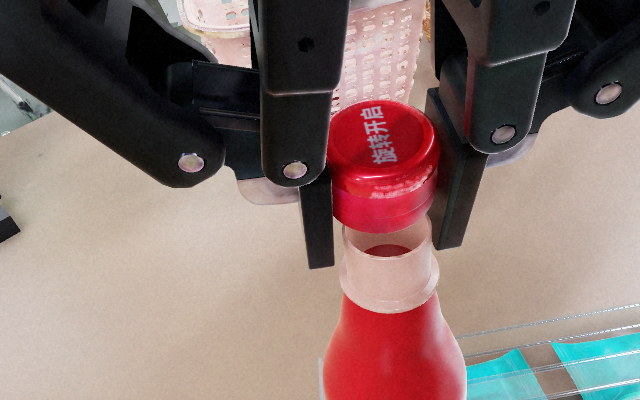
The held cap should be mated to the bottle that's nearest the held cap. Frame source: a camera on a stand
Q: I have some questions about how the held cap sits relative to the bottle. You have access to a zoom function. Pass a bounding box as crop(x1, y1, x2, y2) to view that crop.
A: crop(240, 80, 500, 340)
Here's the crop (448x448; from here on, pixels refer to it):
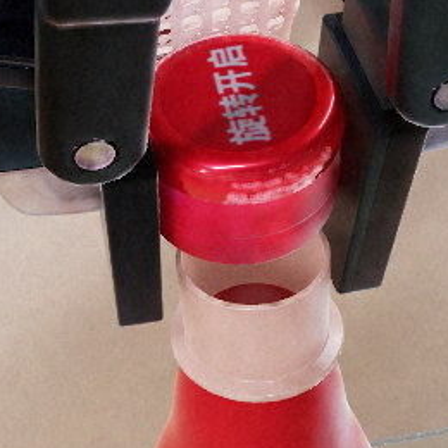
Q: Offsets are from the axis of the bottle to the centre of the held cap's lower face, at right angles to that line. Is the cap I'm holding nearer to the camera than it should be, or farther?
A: It's farther than it should be.
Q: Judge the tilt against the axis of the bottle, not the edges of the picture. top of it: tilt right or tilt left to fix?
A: left
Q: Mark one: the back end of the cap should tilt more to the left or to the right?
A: left
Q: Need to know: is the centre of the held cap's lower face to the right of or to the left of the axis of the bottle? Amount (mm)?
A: left, 1.9 mm
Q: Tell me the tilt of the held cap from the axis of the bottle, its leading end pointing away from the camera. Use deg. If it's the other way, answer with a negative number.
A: 11
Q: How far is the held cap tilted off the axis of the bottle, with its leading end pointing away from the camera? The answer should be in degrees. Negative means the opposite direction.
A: 11
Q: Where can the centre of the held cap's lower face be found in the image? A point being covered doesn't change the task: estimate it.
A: (236, 188)
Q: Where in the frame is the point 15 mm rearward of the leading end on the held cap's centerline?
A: (237, 116)
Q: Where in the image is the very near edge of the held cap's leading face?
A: (239, 268)
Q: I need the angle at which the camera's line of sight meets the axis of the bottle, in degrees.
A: 46°
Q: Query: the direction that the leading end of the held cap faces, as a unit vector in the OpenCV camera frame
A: [0.09, 0.62, 0.78]
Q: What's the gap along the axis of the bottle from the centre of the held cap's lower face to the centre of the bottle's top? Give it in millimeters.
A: 11.3 mm
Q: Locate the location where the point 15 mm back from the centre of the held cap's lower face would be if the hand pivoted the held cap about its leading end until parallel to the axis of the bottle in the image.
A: (232, 102)
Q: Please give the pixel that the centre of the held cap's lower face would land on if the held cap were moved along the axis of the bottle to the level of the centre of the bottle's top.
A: (239, 244)
